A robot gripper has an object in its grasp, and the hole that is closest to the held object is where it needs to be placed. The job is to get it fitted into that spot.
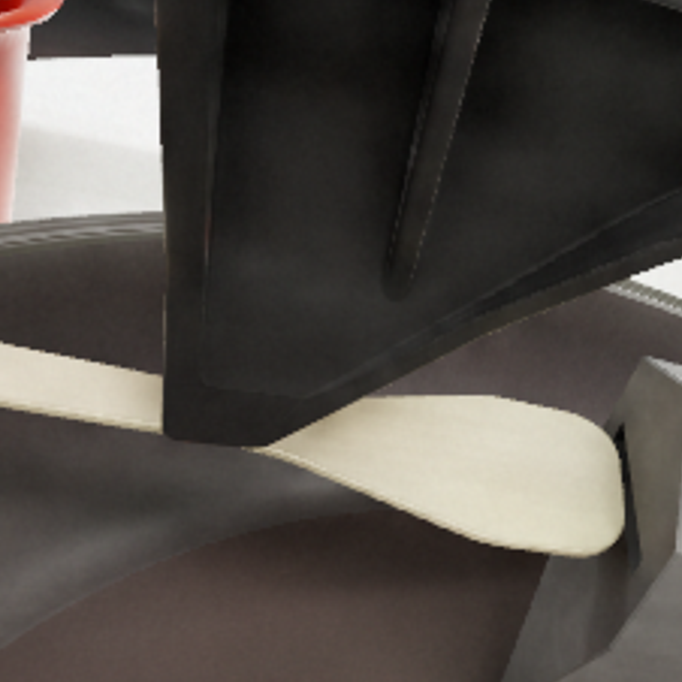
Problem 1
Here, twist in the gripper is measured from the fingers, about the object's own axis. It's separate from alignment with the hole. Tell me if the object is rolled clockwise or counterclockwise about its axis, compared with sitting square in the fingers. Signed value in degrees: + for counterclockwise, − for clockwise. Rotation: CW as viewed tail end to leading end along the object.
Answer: -12
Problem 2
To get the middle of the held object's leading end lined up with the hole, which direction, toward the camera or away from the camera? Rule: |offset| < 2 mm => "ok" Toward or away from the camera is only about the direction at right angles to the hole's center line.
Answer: ok
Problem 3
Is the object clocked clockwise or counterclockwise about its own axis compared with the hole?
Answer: Clockwise
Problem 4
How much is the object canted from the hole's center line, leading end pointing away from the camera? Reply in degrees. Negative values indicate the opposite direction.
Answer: 0
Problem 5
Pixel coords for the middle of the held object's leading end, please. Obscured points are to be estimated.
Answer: [621, 489]
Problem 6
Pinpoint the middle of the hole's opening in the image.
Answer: [626, 494]
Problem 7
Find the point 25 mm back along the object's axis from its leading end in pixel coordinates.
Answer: [470, 462]
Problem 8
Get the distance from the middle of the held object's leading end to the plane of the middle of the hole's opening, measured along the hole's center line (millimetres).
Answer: 0.9
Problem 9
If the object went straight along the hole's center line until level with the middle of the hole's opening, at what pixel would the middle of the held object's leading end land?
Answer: [625, 490]
